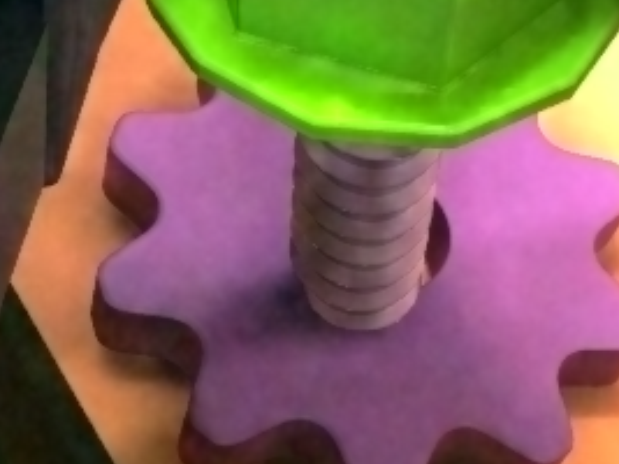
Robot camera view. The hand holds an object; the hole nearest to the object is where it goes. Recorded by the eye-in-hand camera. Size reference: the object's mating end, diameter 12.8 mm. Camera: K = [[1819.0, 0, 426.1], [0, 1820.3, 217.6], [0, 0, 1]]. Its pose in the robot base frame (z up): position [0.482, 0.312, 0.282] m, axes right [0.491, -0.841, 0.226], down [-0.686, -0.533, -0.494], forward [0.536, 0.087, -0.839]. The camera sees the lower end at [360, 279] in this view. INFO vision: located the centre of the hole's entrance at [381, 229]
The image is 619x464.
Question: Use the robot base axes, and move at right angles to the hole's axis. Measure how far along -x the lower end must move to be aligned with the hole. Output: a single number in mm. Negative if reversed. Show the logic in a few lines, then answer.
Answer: Move right ≈ 0.0 mm, along [0.20, -0.98, 0.00]
Move farther from the camera ≈ 7.2 mm, along [0.98, 0.20, 0.00]
x: 0.0 × 0.2 + 7.2 × 0.98 = 7.1 mm
Answer: -7.1
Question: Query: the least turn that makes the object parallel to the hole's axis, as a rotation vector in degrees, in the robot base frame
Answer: [7, 3, 0]
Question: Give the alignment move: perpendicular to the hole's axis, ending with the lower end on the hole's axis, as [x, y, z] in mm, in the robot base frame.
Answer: [7.0, 1.4, 0.0]
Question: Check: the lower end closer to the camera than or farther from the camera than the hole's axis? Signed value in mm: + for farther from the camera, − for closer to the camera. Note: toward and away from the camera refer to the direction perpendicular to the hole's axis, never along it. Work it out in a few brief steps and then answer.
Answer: Lower end at [360, 279], hole at [381, 229]
Gap along the axis ≈ 2.2 mm
Pushed straight in, it lands at [355, 290]
Its miss has a component of 66.1 px closer to the camera
Scale that way ≈ 9.23 px/mm
Offset = 66.1 / 9.23 = 7.2 mm
Answer: -7.2
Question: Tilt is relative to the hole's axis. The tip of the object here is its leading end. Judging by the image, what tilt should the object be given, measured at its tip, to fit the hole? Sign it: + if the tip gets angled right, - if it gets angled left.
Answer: -8°
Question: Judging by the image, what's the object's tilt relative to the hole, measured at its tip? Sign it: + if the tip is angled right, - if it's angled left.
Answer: 8°
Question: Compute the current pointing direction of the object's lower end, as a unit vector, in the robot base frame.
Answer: [0.06, -0.13, -0.99]
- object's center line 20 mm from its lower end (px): [374, 158]
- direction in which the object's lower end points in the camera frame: [-0.09, 0.52, 0.85]
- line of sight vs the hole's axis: 32 degrees
